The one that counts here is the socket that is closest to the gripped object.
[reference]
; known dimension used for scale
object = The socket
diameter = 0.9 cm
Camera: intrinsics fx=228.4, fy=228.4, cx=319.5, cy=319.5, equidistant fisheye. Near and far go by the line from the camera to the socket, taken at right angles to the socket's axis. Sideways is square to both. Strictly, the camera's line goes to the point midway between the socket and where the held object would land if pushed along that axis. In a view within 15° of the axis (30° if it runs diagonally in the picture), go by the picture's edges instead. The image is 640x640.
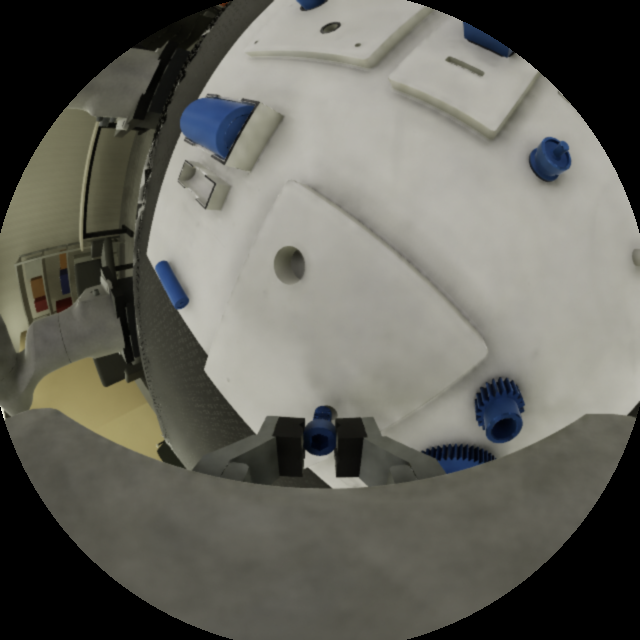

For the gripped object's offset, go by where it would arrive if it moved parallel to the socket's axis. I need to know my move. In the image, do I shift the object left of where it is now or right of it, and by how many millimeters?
Right of it, 2.2 mm

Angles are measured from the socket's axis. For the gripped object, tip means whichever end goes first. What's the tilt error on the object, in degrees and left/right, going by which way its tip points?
12.5° left

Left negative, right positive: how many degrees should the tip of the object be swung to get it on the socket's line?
12.5°

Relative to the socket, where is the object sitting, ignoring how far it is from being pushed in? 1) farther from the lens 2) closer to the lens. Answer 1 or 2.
2

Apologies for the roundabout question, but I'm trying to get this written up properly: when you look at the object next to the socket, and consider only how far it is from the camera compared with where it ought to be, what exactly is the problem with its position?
It's too close to the camera

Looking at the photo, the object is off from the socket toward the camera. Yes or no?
Yes

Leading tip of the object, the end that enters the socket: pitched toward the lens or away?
Away

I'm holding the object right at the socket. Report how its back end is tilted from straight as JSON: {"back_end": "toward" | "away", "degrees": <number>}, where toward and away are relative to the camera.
{"back_end": "toward", "degrees": 28.1}
